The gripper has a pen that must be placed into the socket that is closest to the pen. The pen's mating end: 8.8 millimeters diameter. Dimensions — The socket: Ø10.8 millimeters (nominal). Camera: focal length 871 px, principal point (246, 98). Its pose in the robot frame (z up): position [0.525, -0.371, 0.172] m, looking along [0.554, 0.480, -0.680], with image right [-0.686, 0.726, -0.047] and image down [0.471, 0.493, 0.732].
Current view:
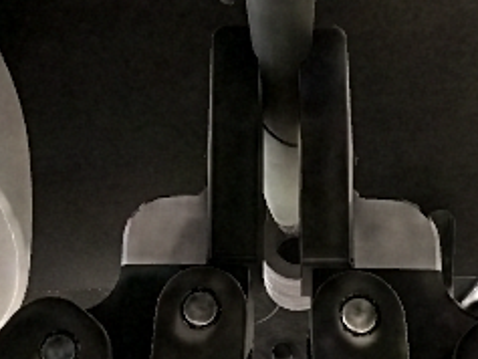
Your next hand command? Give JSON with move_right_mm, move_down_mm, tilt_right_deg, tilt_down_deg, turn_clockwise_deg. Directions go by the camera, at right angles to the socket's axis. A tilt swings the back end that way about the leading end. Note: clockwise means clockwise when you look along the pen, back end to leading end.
{"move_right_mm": 2.1, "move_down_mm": 2.3, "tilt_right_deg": 0, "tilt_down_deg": 4, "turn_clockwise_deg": 0}

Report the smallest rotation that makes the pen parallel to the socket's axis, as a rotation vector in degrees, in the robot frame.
[-3, 3, 0]

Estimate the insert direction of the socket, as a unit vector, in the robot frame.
[0.66, 0.68, -0.33]

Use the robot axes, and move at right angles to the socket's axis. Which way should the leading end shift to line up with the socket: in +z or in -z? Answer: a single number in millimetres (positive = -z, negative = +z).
-2

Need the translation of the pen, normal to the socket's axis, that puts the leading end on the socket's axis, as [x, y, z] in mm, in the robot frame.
[-1.1, 2.0, 2.1]
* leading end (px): (288, 224)
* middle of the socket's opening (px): (297, 241)
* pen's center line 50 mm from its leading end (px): (284, 128)
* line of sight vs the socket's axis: 15 deg
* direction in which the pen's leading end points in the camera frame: [0.05, 0.47, 0.88]

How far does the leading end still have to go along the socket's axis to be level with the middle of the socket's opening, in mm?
Can't tell exactly when looking along the axis: about 1 to 23 mm. A side view would help.
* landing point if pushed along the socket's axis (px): (288, 232)
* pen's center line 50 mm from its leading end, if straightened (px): (285, 147)
